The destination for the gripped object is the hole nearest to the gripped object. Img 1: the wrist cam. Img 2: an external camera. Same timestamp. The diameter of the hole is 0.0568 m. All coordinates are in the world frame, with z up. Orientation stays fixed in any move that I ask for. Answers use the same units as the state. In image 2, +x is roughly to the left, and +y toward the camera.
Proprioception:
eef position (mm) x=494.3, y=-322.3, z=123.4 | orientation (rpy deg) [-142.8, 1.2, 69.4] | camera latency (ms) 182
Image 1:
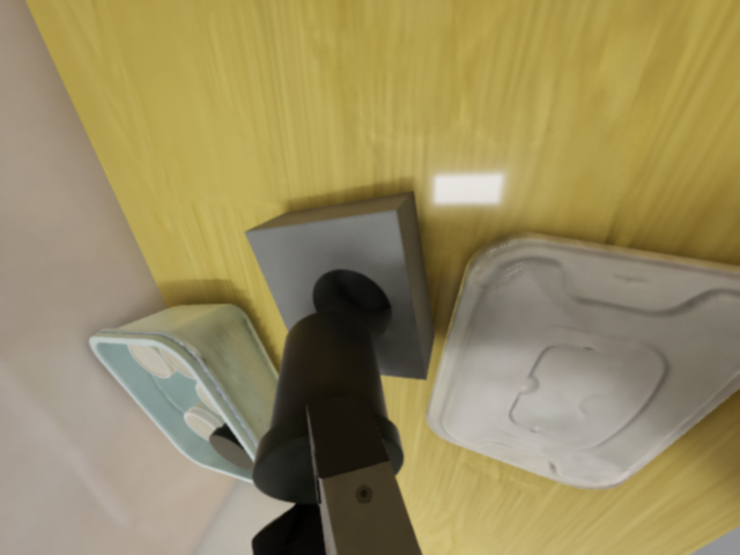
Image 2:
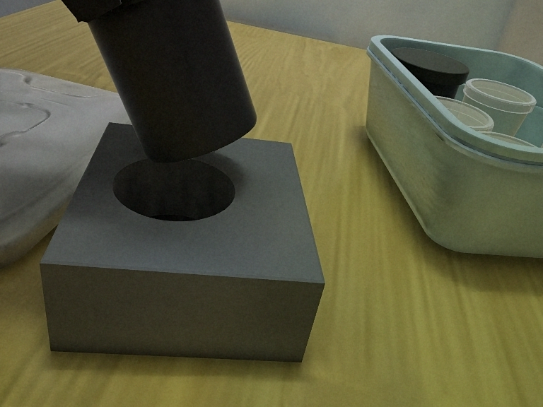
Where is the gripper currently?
x=494.3, y=-322.3, z=123.4
